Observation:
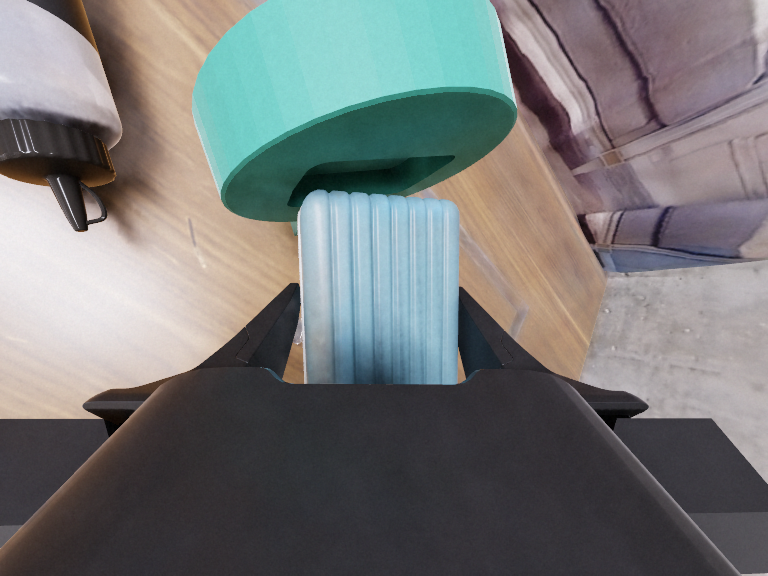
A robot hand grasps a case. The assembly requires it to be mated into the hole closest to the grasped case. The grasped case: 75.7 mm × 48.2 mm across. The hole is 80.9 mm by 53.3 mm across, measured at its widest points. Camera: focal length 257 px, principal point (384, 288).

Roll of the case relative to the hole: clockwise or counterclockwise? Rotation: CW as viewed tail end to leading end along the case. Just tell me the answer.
counterclockwise
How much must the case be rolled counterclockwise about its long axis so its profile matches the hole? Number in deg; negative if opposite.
-12.5
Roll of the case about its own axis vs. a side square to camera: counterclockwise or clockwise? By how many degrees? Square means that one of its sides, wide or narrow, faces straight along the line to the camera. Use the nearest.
clockwise, 17.5 degrees
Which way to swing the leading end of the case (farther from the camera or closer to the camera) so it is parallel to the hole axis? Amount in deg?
closer, 2.4 degrees
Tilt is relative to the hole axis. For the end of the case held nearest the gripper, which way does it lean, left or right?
left
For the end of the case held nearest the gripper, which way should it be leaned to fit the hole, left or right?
right
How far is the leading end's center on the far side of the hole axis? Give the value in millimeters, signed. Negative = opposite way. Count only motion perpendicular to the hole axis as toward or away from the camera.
-3
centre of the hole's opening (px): (371, 182)
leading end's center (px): (375, 201)
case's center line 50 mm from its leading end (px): (377, 299)
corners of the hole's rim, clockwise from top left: (308, 163), (463, 154), (402, 192), (282, 209)
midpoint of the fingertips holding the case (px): (373, 291)
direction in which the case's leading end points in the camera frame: [-0.01, -1.00, -0.09]
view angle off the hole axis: 74.7 degrees
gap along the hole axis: 10 mm
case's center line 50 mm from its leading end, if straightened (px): (401, 295)
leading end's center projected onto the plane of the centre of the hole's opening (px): (369, 180)
